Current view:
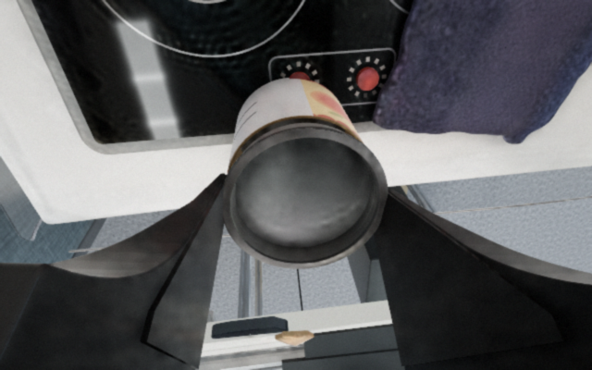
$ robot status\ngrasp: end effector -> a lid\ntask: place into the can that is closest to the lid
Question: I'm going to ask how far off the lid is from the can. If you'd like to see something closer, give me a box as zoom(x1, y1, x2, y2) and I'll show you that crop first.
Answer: zoom(190, 90, 420, 320)
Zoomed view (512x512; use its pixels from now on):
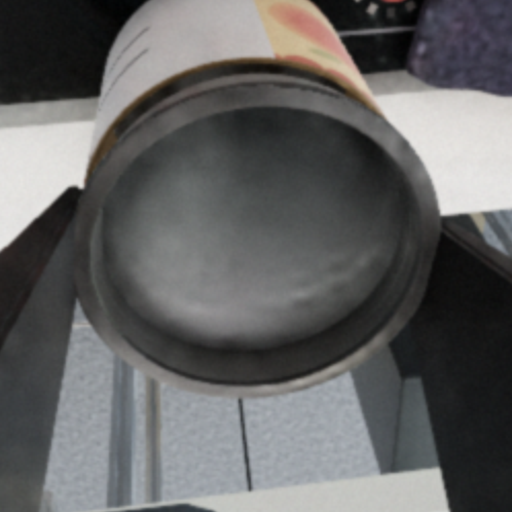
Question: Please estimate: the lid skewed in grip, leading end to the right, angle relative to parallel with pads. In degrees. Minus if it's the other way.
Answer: -1
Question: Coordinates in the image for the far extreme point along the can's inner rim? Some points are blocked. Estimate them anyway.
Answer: (268, 319)
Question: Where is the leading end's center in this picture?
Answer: (251, 225)
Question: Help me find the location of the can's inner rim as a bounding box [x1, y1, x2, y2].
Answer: [89, 63, 400, 322]
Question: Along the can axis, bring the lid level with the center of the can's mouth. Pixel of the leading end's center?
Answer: (247, 204)
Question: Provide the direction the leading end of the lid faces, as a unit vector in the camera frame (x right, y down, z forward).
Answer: [-0.09, -0.50, 0.86]
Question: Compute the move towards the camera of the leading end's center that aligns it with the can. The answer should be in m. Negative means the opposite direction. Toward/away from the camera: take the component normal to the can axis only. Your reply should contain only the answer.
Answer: -0.001
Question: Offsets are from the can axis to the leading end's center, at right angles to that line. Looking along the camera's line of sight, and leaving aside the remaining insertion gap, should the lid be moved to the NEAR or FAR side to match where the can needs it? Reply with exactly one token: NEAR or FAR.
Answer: FAR
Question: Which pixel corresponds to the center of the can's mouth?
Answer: (246, 208)
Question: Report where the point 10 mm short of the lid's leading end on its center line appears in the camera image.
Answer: (257, 254)
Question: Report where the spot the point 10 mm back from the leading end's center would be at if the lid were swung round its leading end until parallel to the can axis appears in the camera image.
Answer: (258, 258)
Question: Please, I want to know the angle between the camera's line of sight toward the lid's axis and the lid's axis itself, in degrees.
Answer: 32 degrees
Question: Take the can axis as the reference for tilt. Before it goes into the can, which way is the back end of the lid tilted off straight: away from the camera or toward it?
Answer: The back end is tilted 5° toward the camera.
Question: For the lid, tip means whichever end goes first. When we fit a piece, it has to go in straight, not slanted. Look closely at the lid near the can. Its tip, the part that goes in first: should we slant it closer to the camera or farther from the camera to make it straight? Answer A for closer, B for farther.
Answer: A
